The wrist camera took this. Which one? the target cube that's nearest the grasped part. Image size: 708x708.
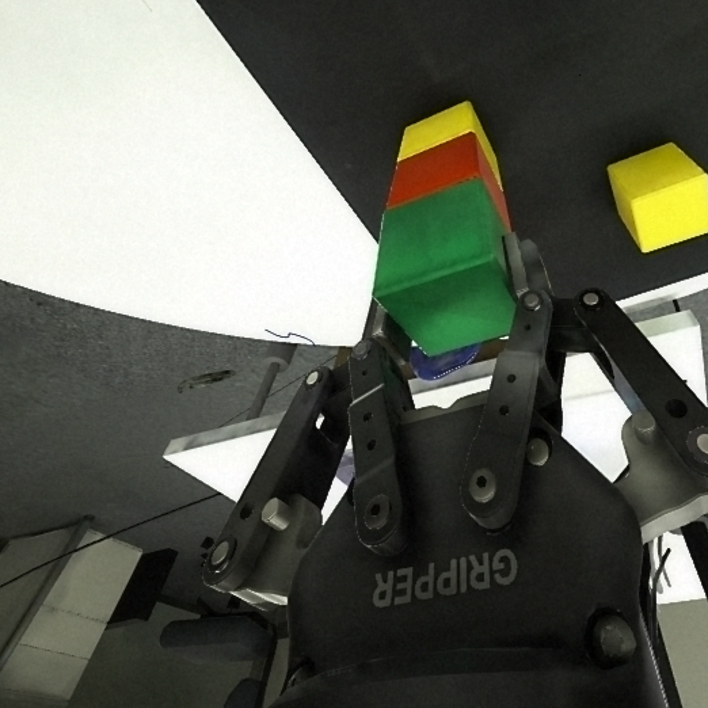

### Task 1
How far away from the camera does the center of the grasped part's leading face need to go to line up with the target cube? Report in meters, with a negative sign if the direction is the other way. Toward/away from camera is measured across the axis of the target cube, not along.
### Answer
+0.0029
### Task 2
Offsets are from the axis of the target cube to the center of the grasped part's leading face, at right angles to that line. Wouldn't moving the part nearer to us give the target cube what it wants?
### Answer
No
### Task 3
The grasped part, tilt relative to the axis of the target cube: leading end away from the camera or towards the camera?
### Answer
Towards
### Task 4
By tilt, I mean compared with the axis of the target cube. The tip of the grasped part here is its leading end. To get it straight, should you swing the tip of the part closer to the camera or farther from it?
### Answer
farther
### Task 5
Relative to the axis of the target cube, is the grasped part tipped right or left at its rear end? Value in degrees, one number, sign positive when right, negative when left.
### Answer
+2.0
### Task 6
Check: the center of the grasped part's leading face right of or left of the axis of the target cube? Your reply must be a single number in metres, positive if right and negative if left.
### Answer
-0.0001
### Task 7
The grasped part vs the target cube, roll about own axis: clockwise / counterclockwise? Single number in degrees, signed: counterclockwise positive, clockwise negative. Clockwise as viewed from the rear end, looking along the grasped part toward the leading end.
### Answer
-1.2
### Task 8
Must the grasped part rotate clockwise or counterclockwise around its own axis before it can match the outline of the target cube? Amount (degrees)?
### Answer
Counterclockwise, 1.2°
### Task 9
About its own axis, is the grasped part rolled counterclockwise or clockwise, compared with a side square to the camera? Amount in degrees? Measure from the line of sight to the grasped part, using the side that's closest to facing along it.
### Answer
Counterclockwise, 21.2°
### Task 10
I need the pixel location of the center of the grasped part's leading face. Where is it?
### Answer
[451, 227]
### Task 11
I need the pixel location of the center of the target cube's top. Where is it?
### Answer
[451, 228]
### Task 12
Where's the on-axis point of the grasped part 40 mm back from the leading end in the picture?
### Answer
[454, 293]
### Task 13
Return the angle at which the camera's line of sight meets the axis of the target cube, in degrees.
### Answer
37.3°
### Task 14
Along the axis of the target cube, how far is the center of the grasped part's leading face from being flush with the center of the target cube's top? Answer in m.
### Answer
0.0031 m
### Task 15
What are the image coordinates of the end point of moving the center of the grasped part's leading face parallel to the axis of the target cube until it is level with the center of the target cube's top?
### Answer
[451, 223]
